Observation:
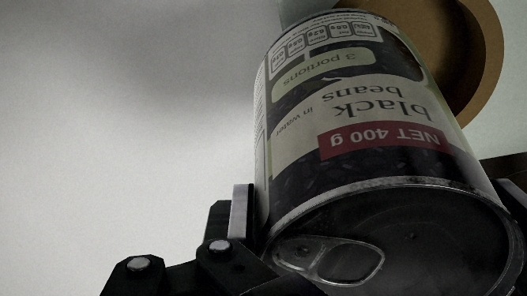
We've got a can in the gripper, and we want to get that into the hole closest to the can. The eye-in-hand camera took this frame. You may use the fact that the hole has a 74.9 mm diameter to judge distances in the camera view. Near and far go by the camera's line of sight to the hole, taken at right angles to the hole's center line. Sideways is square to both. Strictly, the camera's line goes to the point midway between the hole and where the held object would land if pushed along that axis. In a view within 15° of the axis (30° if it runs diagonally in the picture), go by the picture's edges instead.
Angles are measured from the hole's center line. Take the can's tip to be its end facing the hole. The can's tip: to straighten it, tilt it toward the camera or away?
Away, by 8.8°.

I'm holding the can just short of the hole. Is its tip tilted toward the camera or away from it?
Toward the camera.

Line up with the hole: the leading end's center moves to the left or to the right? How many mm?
right, 29 mm

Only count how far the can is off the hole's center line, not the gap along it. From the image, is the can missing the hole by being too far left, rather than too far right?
Yes

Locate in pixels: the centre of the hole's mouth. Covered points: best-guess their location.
(402, 71)

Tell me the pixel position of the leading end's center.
(336, 86)

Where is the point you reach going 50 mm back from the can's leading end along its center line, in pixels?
(353, 156)

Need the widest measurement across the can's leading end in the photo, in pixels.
165 px

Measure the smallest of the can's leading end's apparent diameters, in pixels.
138 px

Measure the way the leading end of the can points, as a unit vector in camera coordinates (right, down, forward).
[0.00, -0.65, 0.76]

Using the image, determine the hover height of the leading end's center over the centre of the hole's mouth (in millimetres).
16 mm

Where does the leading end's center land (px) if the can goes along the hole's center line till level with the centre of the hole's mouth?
(332, 73)

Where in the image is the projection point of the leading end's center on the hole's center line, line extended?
(409, 83)
